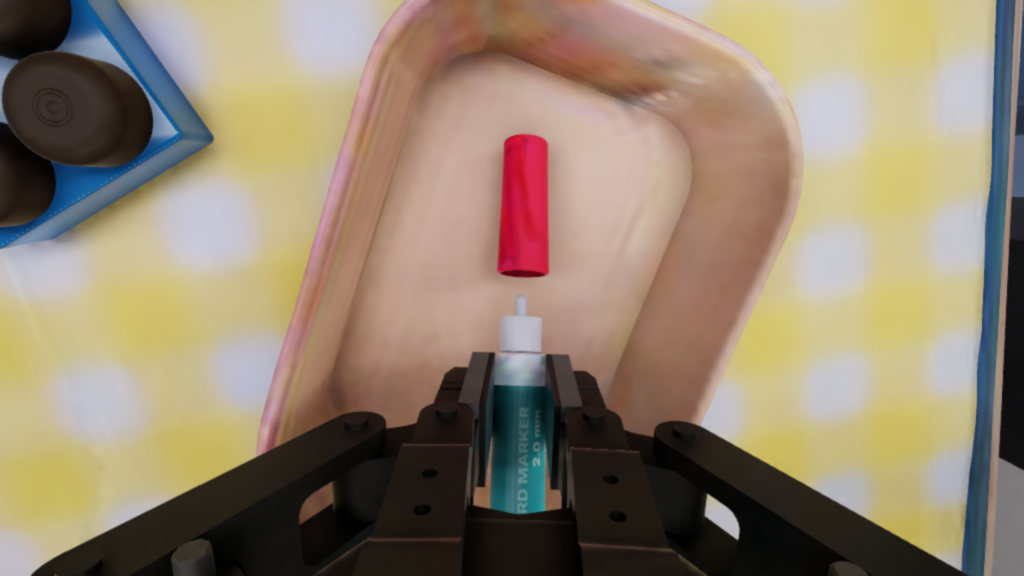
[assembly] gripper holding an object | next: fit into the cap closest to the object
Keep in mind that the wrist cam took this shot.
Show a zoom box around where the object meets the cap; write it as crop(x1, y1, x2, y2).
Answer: crop(420, 250, 630, 460)
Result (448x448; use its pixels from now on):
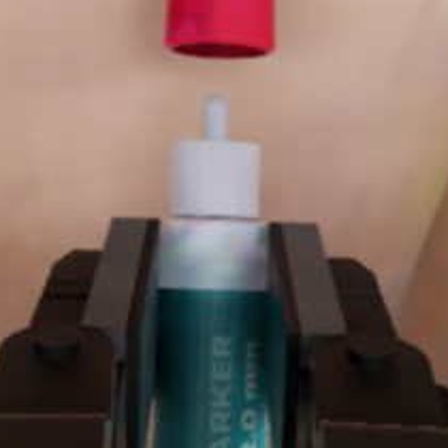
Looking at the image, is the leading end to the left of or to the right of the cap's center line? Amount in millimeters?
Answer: left, 0.3 mm
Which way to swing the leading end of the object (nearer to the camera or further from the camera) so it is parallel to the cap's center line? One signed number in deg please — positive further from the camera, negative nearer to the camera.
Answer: -1
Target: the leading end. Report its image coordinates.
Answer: [216, 94]
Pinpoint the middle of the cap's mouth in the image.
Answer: [219, 50]
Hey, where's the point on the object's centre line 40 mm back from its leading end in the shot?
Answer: [212, 381]
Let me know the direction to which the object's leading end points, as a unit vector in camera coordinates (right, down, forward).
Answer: [0.02, -0.99, 0.15]
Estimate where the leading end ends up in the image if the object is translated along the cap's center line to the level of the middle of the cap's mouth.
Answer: [217, 48]
